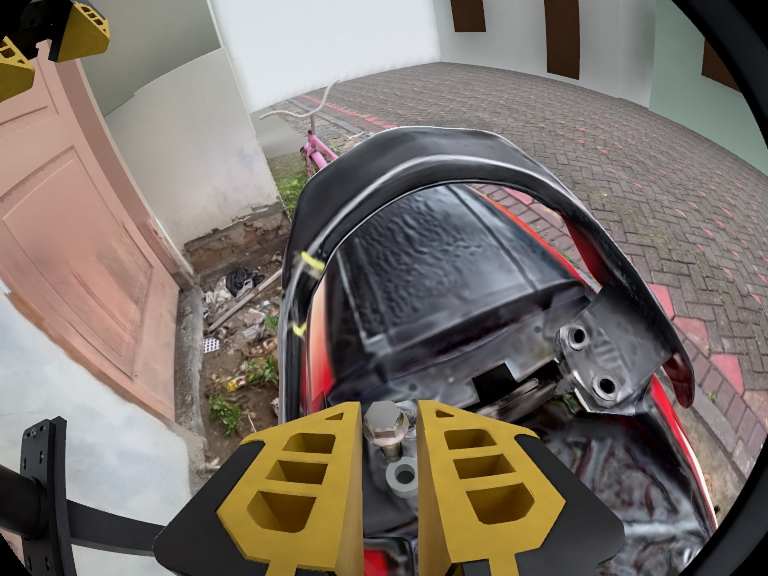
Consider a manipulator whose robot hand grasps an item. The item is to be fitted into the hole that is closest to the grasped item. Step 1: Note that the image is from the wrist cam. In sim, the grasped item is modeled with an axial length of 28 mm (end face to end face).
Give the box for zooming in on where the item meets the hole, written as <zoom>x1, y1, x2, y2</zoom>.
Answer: <zoom>350, 420, 450, 520</zoom>
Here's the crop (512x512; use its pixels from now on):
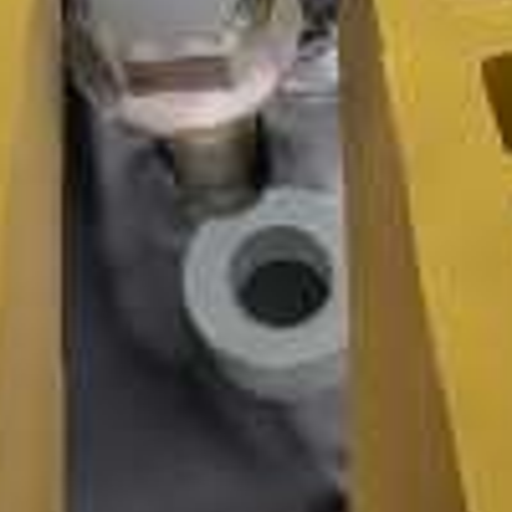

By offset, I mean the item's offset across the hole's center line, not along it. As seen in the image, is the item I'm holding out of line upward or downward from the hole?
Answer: upward

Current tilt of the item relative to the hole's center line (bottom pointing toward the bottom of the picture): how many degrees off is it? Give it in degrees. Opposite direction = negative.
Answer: +11.5

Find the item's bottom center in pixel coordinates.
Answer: (221, 179)

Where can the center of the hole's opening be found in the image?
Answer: (280, 276)

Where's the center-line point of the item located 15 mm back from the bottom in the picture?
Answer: (198, 81)

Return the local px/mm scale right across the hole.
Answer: 12.9

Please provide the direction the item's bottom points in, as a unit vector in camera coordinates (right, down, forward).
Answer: [0.12, 0.81, 0.58]

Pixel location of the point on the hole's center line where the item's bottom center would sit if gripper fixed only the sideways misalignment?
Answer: (272, 231)

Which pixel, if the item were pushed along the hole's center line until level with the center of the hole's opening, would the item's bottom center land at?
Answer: (236, 232)
